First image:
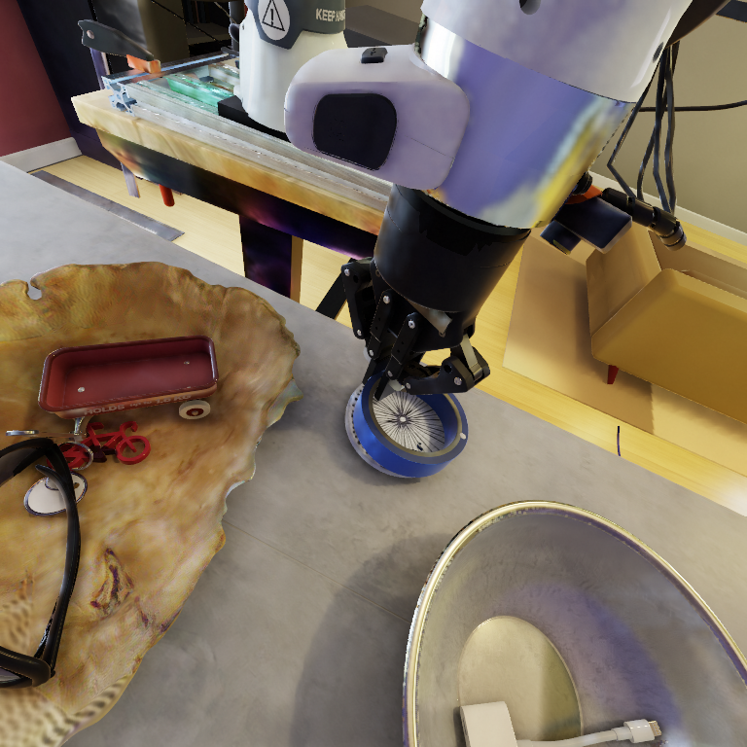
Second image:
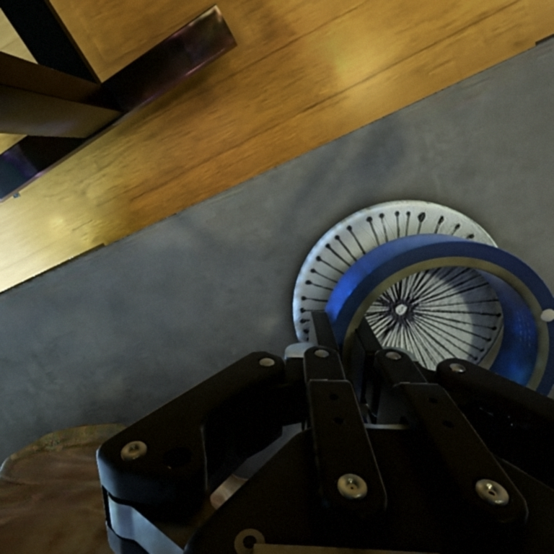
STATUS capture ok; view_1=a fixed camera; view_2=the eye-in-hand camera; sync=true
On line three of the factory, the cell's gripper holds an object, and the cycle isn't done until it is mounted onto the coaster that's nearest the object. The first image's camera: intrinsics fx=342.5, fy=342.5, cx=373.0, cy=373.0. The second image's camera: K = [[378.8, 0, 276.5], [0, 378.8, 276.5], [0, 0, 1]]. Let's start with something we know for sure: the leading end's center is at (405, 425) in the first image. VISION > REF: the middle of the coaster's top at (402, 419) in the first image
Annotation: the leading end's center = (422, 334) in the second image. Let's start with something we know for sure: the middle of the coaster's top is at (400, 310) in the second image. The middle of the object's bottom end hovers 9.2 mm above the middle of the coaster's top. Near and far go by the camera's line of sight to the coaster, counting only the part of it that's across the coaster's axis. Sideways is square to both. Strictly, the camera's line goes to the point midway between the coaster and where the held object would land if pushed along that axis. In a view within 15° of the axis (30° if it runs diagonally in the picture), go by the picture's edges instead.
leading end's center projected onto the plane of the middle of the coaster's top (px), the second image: (415, 325)
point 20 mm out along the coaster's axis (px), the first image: (408, 408)
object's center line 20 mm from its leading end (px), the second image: (440, 351)
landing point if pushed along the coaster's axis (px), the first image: (402, 430)
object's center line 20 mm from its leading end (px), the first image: (414, 413)
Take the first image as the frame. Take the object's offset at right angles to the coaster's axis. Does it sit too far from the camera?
No.
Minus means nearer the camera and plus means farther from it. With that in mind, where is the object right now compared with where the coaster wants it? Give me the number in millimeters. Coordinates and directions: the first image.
-10.1 mm
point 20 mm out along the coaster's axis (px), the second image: (413, 328)
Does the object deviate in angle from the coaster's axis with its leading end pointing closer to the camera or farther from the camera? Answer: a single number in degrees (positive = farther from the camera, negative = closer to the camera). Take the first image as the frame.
-4.9
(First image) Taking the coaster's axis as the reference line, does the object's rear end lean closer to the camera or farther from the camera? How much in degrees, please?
farther, 4.9°
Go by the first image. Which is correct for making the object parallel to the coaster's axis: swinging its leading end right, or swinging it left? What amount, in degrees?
right, 2.9°
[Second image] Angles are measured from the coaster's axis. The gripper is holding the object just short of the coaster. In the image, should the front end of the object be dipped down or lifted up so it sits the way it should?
up
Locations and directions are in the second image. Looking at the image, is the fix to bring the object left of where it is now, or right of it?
The fix is to bring it left.
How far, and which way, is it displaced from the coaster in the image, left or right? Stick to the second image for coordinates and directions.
8.1 mm right
